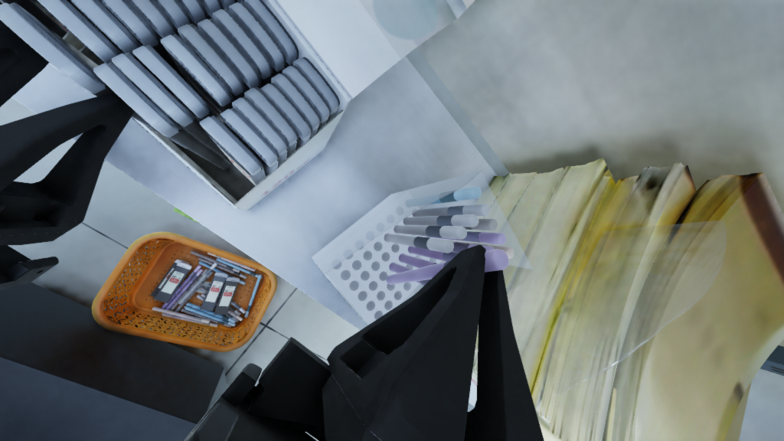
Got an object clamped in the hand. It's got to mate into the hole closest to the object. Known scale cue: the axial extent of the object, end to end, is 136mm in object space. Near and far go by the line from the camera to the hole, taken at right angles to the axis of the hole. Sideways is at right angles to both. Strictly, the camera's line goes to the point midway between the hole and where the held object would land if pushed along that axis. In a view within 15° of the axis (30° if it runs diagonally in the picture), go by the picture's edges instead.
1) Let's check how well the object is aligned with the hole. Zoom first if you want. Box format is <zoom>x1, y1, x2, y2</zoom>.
<zoom>330, 250, 430, 350</zoom>
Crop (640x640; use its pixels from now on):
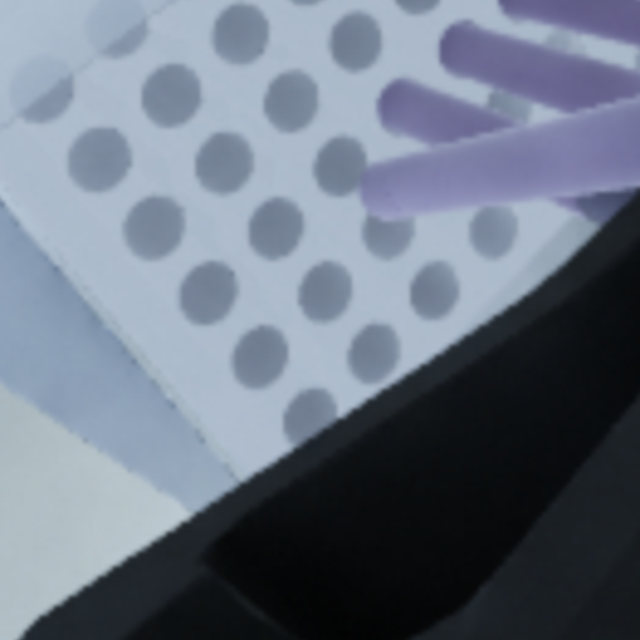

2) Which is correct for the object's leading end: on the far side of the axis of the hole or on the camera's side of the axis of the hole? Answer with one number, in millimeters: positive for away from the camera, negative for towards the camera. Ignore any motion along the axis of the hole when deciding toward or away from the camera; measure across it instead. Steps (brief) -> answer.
Leading end at (382, 190), hole at (342, 166)
Gap along the axis ≈ 14.8 mm
Pushed straight in, it lands at (342, 168)
Its miss has a component of 1.3 px away from the camera
Scale that way ≈ 5.71 px/mm
Offset = 1.3 / 5.71 = 0.2 mm
Final answer: 0.2

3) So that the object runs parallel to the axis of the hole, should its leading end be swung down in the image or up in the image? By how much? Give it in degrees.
Up, 12°

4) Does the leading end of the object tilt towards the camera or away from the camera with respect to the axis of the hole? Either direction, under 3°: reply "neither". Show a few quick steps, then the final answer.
Leading end at (382, 190)
50 mm back along its center line: (529, 162)
If it were straight, that would be at (563, 289)
The difference has a component of 74.3 px towards the camera
At about 7.22 px/mm, that's 74.3 / 7.22 = 10.3 mm
Its tail end leans asin(10.3 / 50) = 12° that way, so its leading end points away from the camera
Final answer: Away

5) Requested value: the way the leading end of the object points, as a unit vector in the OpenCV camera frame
[-0.35, 0.30, 0.89]

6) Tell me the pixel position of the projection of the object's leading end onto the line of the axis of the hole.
(382, 188)

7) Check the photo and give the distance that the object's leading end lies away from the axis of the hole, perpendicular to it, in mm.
0.3 mm
